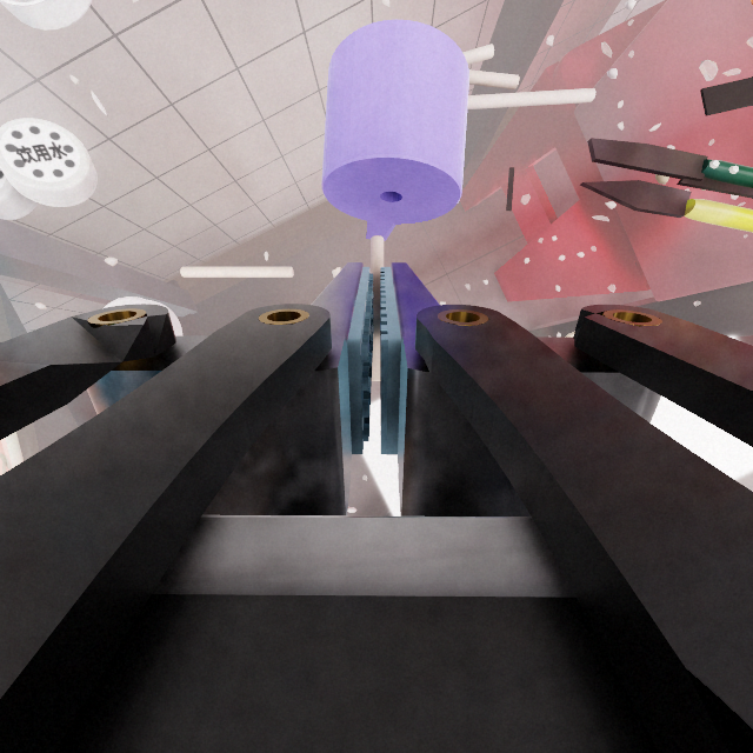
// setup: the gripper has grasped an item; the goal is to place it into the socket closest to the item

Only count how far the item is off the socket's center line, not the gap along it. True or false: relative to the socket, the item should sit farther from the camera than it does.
False

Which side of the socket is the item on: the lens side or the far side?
the far side

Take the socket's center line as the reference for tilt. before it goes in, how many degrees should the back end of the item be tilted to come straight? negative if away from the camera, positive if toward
-2°

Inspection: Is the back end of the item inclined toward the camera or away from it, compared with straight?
The back end is inclined 2° toward the camera.

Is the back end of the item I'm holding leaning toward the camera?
Yes.

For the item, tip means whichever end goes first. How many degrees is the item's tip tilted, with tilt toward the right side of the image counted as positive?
-3°

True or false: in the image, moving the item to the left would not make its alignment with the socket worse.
False
